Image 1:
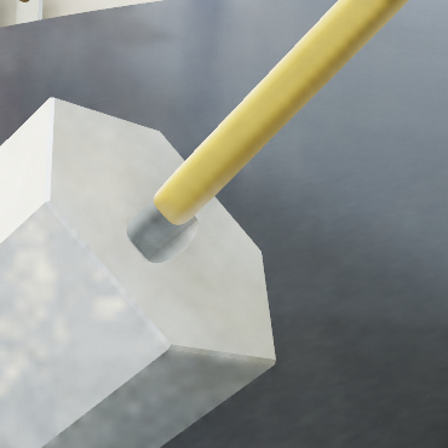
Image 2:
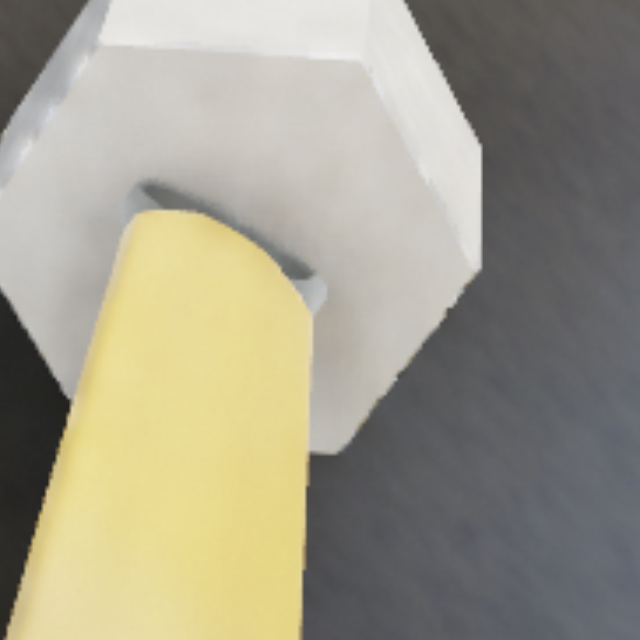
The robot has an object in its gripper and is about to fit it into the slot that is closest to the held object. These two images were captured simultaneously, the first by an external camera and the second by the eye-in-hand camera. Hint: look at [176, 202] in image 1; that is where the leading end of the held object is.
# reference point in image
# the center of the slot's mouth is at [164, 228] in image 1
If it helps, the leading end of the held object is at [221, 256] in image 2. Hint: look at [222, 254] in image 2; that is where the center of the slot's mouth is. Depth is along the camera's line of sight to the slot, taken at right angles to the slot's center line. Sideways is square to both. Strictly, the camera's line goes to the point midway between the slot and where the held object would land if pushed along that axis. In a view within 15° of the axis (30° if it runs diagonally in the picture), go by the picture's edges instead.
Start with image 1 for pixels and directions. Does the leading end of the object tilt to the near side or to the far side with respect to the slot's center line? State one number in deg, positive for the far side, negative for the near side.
+1
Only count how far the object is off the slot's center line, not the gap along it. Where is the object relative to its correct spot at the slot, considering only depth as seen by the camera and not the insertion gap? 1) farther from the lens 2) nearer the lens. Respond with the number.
2
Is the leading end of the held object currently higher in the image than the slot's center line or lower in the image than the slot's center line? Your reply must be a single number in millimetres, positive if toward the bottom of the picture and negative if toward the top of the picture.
-1.6
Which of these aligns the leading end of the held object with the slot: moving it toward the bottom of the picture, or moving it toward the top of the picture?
down
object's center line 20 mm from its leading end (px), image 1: [276, 106]
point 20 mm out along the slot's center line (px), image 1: [268, 140]
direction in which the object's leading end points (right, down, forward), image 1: [-0.58, 0.57, 0.58]
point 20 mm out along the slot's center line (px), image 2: [203, 348]
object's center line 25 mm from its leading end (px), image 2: [198, 363]
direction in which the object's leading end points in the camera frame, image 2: [0.06, -0.37, 0.93]
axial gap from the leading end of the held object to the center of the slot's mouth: 4.2 mm
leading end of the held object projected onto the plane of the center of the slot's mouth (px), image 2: [224, 238]
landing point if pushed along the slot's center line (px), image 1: [155, 220]
